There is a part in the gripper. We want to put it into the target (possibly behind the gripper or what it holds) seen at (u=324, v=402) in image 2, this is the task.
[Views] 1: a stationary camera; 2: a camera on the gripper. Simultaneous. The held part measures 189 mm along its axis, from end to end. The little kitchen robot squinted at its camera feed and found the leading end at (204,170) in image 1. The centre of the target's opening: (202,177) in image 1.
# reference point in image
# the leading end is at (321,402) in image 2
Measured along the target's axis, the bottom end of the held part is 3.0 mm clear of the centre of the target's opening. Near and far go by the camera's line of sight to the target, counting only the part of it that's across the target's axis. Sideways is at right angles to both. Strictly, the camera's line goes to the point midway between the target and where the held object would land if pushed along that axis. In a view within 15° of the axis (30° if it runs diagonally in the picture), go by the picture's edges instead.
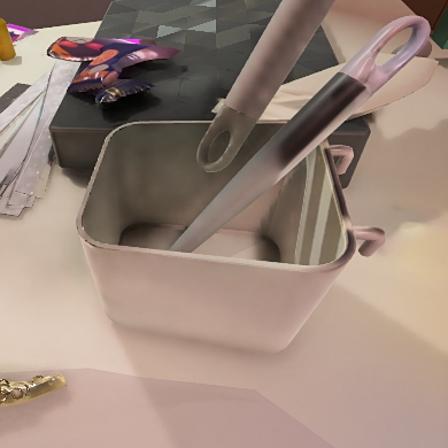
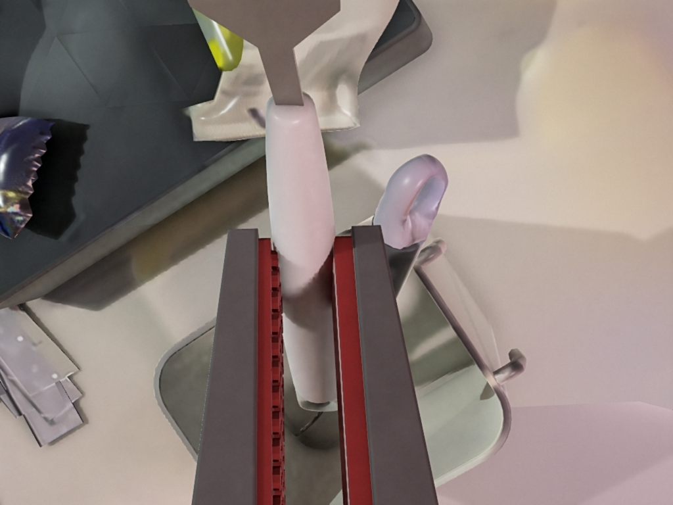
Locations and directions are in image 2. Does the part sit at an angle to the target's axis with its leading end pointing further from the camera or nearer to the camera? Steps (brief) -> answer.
Leading end at (321,402)
50 mm back along its center line: (315,345)
If it were straight, that would be at (281,480)
The difference has a component of 117.5 px nearer to the camera
At about 4.15 px/mm, that's 117.5 / 4.15 = 28.3 mm
Its rear end leans asin(28.3 / 50) = 34° that way, so its leading end points further from the camera
Answer: Further

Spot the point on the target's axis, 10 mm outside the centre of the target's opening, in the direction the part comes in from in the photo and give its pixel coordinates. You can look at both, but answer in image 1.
(204,158)

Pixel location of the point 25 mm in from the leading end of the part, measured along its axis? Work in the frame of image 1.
(241,110)

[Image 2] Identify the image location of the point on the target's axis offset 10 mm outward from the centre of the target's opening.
(318,414)

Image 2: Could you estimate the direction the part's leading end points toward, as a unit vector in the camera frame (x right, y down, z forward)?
[0.01, 0.44, 0.90]

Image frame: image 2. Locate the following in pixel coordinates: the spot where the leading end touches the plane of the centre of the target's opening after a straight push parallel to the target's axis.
(323,398)

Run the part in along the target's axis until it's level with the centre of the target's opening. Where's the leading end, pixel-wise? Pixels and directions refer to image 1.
(204,175)
